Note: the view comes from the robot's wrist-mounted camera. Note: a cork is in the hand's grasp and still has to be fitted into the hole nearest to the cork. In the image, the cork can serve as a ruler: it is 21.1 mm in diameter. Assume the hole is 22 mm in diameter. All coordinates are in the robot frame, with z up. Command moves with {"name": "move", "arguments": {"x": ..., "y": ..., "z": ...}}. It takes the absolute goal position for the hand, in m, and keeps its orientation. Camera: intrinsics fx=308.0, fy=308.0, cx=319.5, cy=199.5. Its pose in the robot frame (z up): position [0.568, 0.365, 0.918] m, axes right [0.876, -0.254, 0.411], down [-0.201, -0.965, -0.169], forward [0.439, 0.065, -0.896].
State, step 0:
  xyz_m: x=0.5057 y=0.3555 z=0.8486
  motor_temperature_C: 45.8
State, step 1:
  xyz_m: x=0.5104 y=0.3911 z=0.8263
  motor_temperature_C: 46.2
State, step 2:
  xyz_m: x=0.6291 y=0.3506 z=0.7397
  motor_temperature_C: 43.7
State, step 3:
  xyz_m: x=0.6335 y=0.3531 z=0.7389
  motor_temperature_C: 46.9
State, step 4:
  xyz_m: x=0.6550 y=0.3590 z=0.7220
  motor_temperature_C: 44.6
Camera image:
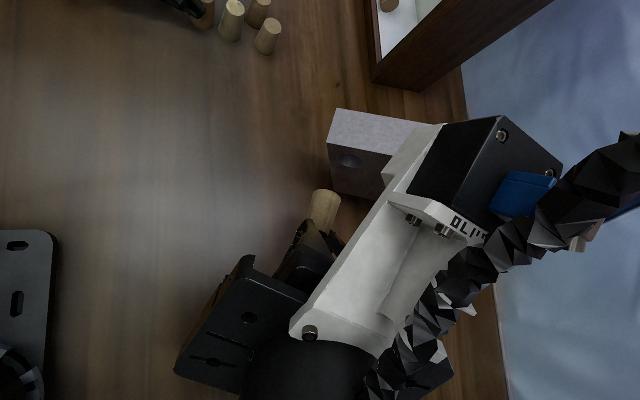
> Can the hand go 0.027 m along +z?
{"name": "move", "arguments": {"x": 0.6550, "y": 0.3590, "z": 0.7490}}
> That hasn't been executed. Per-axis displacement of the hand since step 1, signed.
x=0.1446 y=-0.0321 z=-0.1043
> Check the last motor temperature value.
44.6 C
